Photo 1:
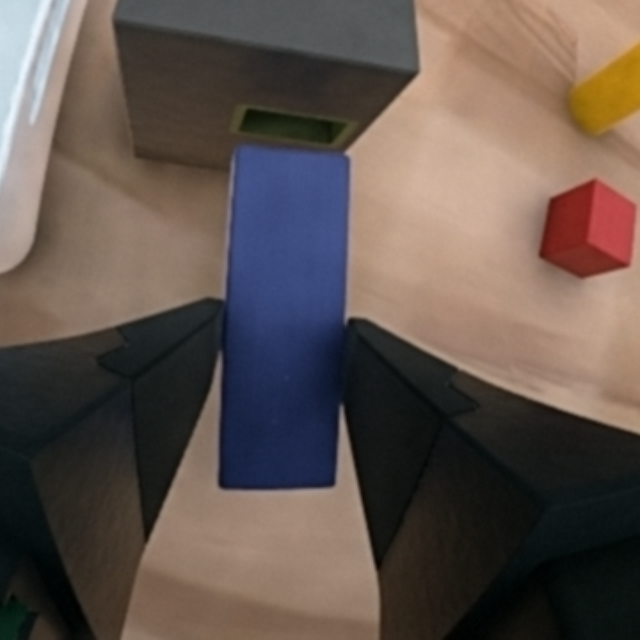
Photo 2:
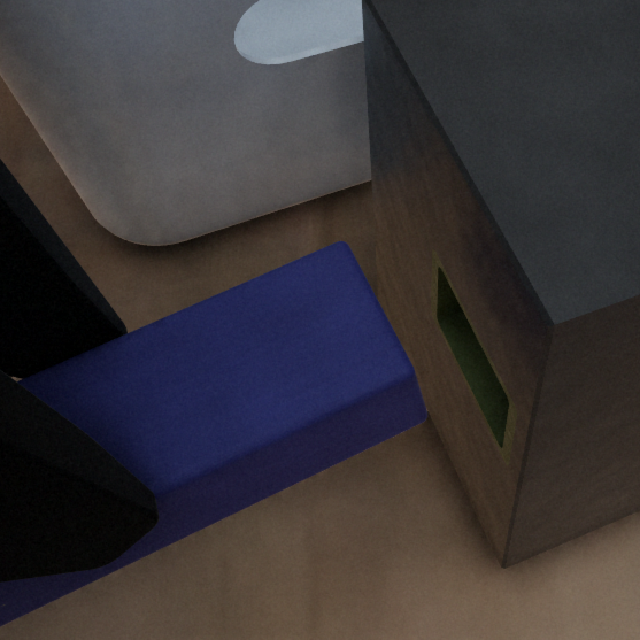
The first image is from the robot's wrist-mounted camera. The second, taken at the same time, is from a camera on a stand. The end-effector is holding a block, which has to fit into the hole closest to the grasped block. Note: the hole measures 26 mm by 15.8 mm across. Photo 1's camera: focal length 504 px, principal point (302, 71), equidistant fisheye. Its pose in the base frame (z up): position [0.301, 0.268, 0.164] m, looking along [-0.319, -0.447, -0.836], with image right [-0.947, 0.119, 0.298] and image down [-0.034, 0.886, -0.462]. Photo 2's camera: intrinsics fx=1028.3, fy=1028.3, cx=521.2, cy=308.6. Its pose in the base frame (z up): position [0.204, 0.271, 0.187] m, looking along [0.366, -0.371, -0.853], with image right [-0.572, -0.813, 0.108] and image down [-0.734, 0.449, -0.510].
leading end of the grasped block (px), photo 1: (289, 155)
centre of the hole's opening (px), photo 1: (291, 127)
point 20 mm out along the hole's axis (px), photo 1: (286, 202)
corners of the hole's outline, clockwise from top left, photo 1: (246, 107), (349, 123), (330, 144), (238, 131)
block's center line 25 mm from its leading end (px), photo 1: (283, 265)
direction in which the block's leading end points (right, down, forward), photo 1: [0.05, -0.93, 0.37]
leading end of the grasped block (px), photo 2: (388, 328)
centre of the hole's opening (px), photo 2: (470, 357)
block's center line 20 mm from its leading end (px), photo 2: (255, 389)
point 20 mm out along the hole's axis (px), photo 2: (346, 401)
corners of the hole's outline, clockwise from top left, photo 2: (438, 263), (509, 401), (502, 450), (436, 319)
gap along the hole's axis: 12.2 mm
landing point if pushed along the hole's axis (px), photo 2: (466, 301)
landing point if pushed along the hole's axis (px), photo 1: (292, 107)
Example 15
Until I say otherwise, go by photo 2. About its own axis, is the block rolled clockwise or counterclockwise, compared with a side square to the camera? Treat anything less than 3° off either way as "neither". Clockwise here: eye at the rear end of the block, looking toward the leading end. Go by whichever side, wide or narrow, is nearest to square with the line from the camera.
counterclockwise
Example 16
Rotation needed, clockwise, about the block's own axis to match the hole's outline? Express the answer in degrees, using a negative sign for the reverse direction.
3
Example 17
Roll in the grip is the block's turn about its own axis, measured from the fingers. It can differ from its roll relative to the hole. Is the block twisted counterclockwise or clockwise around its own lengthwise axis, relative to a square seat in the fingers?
clockwise
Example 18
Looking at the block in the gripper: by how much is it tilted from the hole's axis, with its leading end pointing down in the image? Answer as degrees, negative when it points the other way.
-6
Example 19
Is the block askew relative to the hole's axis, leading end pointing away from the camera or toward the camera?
toward
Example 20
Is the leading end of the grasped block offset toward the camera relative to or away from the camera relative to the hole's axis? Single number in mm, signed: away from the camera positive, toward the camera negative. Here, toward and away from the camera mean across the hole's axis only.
-9.0
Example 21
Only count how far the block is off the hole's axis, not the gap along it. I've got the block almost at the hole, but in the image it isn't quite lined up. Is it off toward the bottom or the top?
top
